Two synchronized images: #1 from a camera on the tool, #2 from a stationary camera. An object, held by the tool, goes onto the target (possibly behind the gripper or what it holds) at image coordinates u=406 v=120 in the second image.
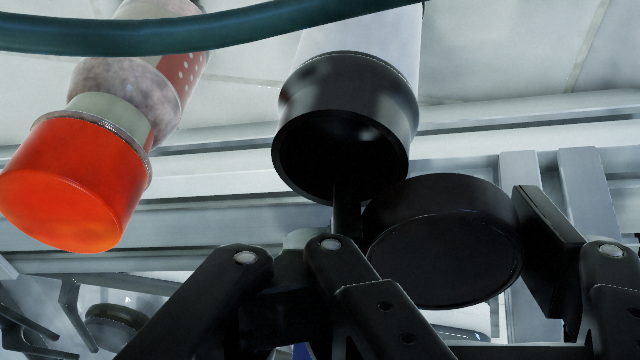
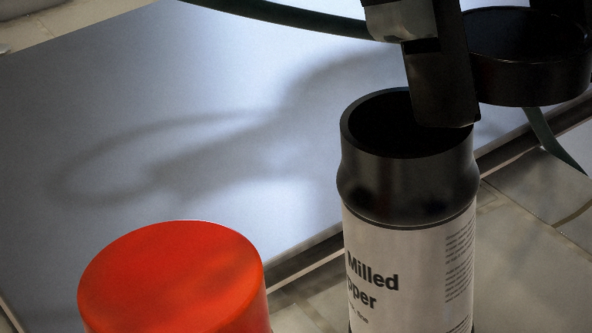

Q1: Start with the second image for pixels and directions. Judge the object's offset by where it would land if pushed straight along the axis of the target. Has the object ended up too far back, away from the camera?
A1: Yes
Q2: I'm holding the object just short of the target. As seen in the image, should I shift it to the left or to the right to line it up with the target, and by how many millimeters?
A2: To the left, 31 mm
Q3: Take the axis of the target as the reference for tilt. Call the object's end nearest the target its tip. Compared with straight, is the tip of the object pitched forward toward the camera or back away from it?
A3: The tip is pitched forward toward the camera.
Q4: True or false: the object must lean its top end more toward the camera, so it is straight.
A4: True
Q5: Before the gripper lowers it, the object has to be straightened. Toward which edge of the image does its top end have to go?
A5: Left
